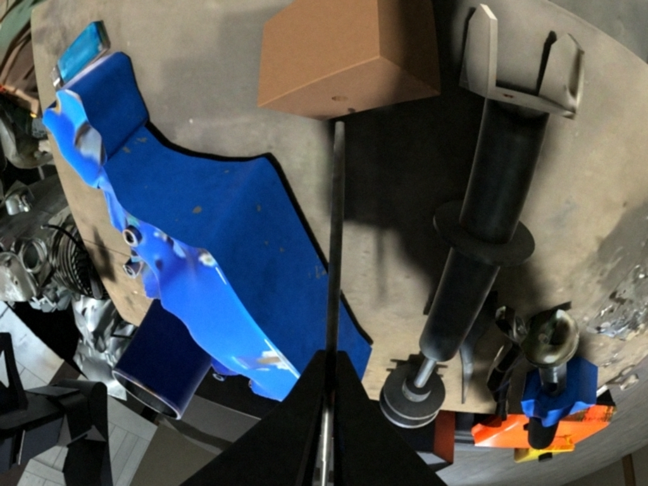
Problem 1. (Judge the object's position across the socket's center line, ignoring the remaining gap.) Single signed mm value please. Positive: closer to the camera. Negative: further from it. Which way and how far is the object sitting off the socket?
2.5
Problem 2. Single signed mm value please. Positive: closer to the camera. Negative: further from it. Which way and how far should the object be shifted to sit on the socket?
-2.5
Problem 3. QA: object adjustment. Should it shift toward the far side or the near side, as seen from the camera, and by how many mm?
Far side, 2.5 mm
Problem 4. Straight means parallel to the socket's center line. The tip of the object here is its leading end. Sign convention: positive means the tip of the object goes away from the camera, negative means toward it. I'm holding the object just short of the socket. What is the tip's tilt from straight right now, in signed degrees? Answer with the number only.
6
